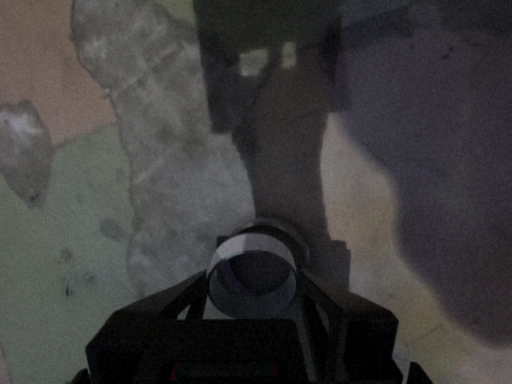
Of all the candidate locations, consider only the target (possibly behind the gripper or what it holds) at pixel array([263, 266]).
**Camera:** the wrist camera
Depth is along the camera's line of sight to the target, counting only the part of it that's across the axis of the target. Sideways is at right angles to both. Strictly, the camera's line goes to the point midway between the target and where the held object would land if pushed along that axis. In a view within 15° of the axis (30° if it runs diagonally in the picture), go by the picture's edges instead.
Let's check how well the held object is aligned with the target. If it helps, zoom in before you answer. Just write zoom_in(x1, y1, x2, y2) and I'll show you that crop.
zoom_in(180, 190, 340, 350)
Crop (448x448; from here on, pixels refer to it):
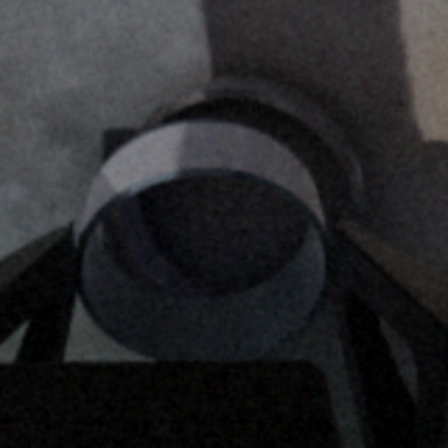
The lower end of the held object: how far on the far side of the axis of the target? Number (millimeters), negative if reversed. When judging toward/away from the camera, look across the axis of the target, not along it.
-3.7
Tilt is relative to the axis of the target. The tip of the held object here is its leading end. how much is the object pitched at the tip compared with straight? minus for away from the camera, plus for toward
+11°
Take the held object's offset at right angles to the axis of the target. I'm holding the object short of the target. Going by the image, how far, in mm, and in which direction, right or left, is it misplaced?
7.7 mm, left
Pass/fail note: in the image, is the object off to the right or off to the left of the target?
Off to the left
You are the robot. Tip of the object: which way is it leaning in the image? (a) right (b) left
b
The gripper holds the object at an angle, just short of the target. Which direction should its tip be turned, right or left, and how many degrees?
Right, 16 degrees
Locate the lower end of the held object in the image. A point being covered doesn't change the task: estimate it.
(203, 216)
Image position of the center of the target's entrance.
(234, 213)
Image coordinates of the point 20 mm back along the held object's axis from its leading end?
(204, 275)
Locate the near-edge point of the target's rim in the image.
(277, 106)
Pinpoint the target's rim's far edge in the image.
(195, 314)
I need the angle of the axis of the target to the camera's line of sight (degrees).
26°
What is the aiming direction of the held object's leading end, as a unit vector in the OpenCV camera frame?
[-0.03, -0.39, 0.92]
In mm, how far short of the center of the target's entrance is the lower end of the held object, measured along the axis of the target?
16.6 mm
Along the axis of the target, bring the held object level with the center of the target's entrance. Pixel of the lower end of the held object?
(214, 191)
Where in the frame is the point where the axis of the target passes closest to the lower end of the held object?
(225, 241)
